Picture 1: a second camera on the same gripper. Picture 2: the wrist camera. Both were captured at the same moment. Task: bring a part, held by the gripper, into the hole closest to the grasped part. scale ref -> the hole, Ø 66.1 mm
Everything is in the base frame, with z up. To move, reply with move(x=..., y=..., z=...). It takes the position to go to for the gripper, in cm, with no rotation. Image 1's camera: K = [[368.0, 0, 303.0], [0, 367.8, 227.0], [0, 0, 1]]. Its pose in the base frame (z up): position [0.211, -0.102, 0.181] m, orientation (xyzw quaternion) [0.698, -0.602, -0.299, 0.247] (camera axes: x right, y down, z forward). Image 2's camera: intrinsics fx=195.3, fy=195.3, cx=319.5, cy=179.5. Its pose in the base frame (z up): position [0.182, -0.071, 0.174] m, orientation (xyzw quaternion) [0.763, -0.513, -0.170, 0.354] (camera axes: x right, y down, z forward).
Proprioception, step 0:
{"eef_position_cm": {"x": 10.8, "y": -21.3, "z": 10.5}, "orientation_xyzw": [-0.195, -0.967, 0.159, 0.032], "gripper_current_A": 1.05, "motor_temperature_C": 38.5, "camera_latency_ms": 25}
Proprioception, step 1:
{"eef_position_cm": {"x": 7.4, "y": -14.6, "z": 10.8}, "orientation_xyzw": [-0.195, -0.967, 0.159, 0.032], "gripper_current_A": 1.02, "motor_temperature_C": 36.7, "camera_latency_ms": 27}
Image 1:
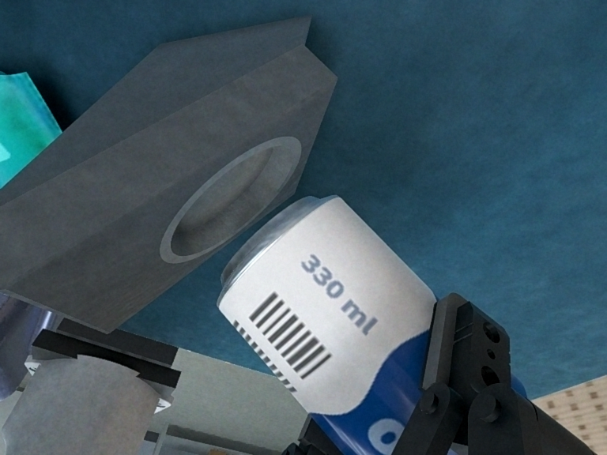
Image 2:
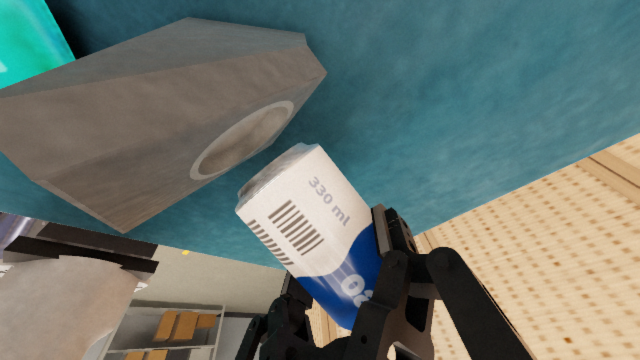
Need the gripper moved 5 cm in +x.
move(x=12.4, y=-14.6, z=10.8)
